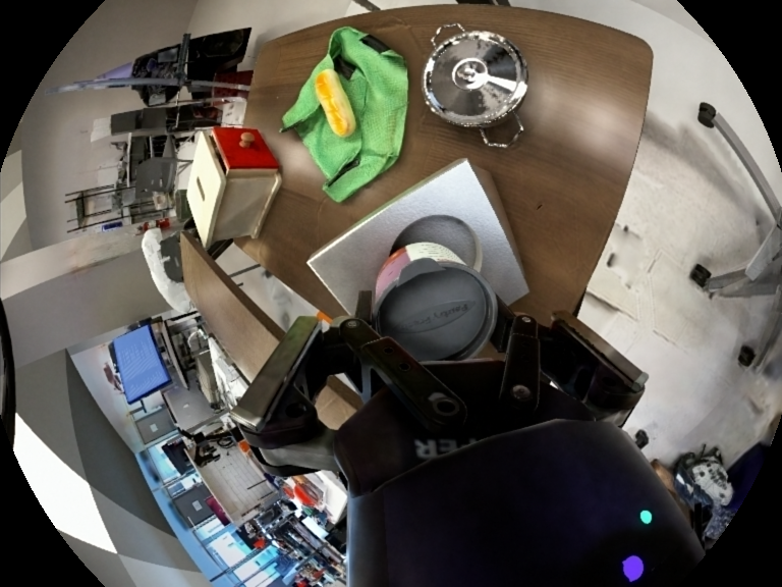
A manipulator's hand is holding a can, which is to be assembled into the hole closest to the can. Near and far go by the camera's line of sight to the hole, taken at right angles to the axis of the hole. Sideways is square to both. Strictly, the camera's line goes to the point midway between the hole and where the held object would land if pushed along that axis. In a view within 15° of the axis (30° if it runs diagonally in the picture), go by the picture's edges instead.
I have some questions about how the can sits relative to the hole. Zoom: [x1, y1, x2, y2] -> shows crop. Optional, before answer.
[310, 170, 510, 370]
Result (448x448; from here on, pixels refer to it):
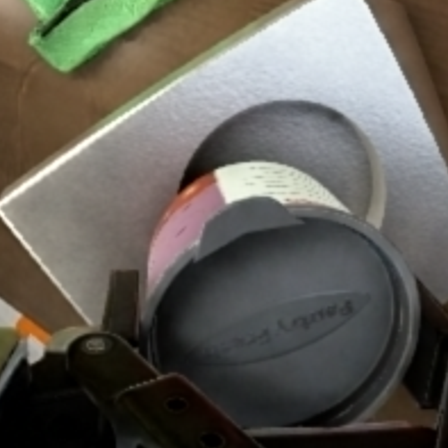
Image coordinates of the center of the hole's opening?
[284, 208]
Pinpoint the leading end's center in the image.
[250, 259]
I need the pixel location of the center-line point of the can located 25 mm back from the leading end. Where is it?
[265, 296]
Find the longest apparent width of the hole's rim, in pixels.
216
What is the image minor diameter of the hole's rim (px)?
197
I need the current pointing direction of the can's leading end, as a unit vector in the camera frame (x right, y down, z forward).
[-0.05, -0.41, 0.91]
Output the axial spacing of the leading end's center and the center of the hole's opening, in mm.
2.9
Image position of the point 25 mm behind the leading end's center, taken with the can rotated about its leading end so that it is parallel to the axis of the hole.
[267, 297]
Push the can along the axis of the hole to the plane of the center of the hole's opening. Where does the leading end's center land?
[249, 256]
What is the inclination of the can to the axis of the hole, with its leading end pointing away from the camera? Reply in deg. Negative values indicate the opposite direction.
1
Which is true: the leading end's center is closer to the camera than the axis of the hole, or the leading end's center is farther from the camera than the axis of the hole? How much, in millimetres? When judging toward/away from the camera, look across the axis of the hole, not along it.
8.0 mm farther
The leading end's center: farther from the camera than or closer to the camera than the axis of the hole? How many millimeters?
8.0 mm farther
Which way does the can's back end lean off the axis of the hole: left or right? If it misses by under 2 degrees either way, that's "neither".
neither
